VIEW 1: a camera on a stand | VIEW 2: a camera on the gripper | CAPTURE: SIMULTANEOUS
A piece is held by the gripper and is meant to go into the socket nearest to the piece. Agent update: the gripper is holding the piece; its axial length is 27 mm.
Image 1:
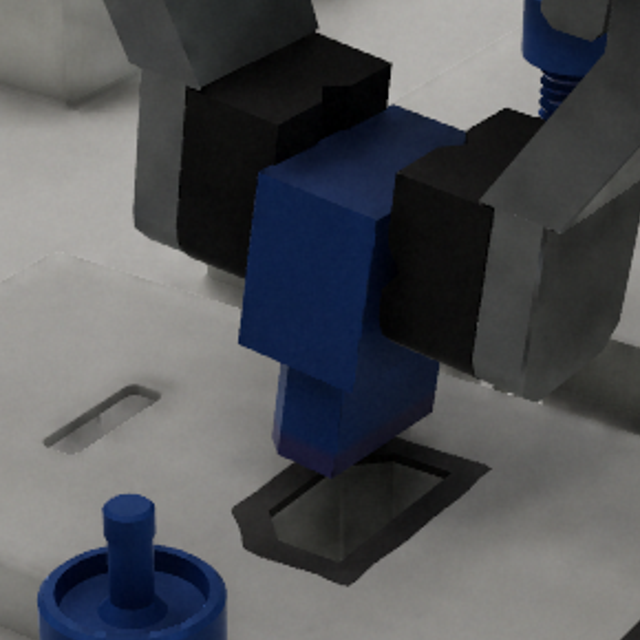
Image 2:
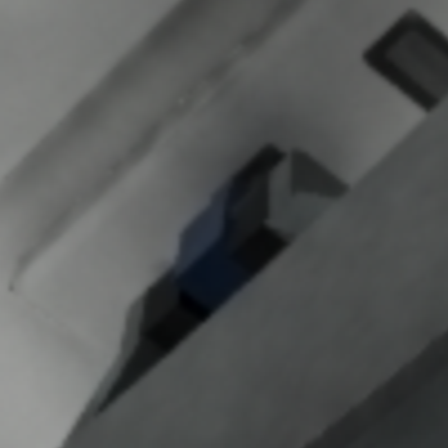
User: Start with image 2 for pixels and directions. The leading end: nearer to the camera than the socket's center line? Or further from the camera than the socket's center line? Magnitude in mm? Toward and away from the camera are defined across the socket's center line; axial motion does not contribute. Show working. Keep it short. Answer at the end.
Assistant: Image 2: leading end at [255, 216], socket at [291, 207]
Image 1: leading end at [347, 428], socket at [350, 500]
Let g be the gap along the axis, d the offset away from image 2's camera, and s the offset to the right in image 2
s ≈ -6.2 mm
In image 2 it looks 2.0 mm out along the axis: 0.58 g + 0.81 d + 0.02 s = 2.0
In image 1 it looks 6.5 mm out along the axis: 0.85 g - 0.04 d - 0.52 s = 6.5
Solving: g = 3.8 mm, d = -0.1 mm
Final answer: 0.1 mm nearer

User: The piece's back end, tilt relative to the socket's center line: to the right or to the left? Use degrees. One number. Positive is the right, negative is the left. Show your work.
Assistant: Leading end at [255, 216]
20 mm back along its center line: [250, 276]
If it were straight, that would be at [247, 287]
The difference has a component of 1.5 px to the right
At about 6.23 px/mm, that's 1.5 / 6.23 = 0.2 mm
Its back end leans asin(0.2 / 20) = 1° that way, so its leading end points to the left
Final answer: 1

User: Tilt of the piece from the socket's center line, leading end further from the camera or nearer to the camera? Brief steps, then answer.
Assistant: Leading end at [255, 216]
20 mm back along its center line: [250, 276]
If it were straight, that would be at [247, 287]
The difference has a component of 10.7 px nearer to the camera
At about 4.71 px/mm, that's 10.7 / 4.71 = 2.3 mm
Its back end leans asin(2.3 / 20) = 7° that way, so its leading end points further from the camera
Final answer: further

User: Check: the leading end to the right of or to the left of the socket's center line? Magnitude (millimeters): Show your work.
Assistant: Leading end at [255, 216], socket at [291, 207]
Gap along the axis ≈ 3.8 mm
Pushed straight in, it lands at [257, 203]
Its miss has a component of 34.8 px to the left
Scale that way ≈ 5.6 px/mm
Offset = 34.8 / 5.6 = 6.2 mm
Final answer: 6.2 mm left
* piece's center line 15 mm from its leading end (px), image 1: [368, 281]
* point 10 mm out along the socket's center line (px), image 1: [351, 402]
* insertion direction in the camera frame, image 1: [-0.01, 0.85, 0.52]
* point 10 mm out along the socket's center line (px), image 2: [289, 240]
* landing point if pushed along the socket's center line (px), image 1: [347, 465]
